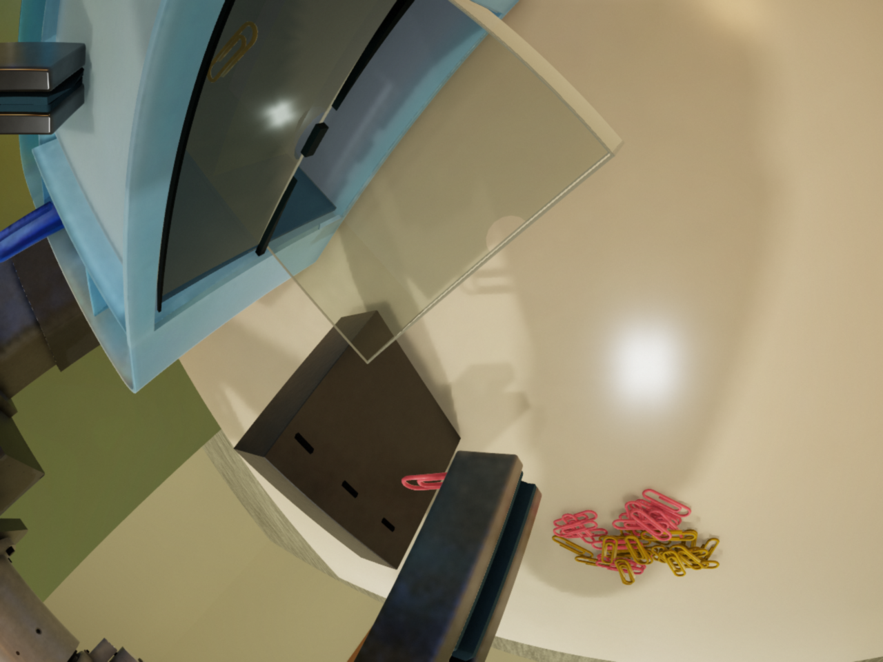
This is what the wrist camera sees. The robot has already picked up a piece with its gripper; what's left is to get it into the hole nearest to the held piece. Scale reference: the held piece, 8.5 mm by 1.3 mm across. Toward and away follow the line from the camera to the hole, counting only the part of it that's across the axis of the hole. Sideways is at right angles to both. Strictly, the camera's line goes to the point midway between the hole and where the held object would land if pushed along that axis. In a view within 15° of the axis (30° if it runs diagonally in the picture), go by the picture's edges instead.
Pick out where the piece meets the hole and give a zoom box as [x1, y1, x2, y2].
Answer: [270, 390, 450, 570]
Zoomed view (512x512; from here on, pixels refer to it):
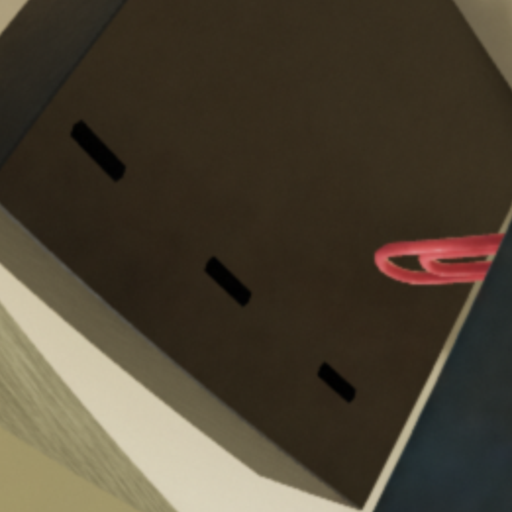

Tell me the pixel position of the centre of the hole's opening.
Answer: (228,282)

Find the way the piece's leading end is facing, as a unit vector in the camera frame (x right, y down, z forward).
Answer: [-0.87, 0.24, 0.42]

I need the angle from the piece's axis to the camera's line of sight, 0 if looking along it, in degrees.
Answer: 56°

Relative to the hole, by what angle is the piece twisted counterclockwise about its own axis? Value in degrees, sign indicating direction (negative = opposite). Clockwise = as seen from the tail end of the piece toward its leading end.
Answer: 4

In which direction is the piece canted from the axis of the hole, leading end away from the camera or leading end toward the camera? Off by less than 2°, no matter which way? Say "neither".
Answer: toward

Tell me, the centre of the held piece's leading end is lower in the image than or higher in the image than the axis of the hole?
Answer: higher

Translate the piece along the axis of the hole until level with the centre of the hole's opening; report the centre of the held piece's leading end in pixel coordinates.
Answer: (240,240)

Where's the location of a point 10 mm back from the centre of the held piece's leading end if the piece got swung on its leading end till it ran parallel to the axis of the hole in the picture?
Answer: (446,276)

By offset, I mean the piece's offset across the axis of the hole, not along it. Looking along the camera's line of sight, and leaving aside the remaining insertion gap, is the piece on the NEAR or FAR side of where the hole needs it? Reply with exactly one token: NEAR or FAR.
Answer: FAR

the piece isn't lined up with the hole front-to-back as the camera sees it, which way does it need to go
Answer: forward, toward the camera

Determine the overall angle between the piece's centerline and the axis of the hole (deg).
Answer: 12°
